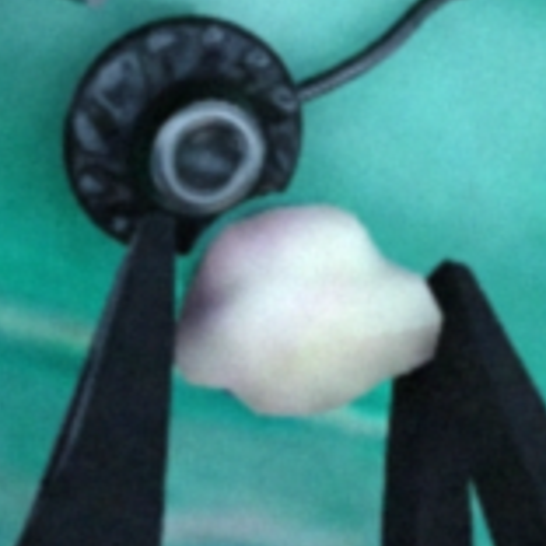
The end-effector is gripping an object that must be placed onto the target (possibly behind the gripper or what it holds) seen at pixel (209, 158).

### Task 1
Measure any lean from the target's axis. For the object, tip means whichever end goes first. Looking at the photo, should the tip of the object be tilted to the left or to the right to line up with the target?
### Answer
To the left.
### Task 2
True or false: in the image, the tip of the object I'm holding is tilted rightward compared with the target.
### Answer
True
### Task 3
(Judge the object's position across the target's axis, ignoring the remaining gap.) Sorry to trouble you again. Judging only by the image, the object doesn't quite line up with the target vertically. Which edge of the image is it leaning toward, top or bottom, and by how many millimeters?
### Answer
Bottom, 6.7 mm
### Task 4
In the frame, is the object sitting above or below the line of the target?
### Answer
Below
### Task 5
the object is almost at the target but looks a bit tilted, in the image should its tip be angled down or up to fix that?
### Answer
its tip should be angled down.
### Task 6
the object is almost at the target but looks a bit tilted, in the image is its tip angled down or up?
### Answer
its tip is angled up.
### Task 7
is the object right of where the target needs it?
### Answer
no
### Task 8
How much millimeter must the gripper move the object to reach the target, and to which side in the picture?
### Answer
1.1 mm to the right
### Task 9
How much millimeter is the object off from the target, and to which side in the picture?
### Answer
1.1 mm to the left
